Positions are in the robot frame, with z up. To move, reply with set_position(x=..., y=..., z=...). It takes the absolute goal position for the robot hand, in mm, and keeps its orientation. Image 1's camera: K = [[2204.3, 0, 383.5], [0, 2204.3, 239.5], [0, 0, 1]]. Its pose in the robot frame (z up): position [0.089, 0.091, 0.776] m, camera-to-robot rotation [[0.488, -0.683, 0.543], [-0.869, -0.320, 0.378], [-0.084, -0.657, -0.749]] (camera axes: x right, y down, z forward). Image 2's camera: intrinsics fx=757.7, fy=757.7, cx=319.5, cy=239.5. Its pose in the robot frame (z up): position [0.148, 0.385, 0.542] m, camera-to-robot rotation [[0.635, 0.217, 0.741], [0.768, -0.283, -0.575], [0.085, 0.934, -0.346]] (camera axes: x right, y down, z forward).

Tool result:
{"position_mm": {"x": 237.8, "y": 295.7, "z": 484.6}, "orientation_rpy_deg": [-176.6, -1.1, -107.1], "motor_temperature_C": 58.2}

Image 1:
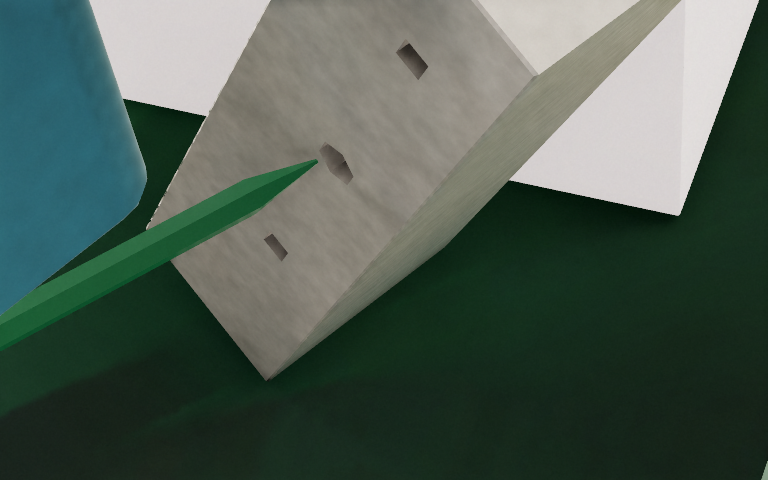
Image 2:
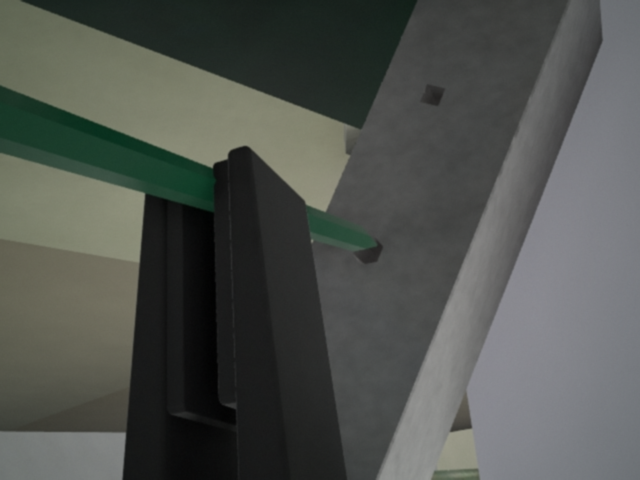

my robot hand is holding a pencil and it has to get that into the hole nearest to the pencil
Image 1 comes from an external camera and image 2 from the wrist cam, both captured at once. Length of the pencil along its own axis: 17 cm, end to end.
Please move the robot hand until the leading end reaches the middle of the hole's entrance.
set_position(x=238.8, y=291.8, z=484.8)
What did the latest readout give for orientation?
[-176.6, -1.1, -107.1]
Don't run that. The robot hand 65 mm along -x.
set_position(x=172.8, y=295.7, z=484.6)
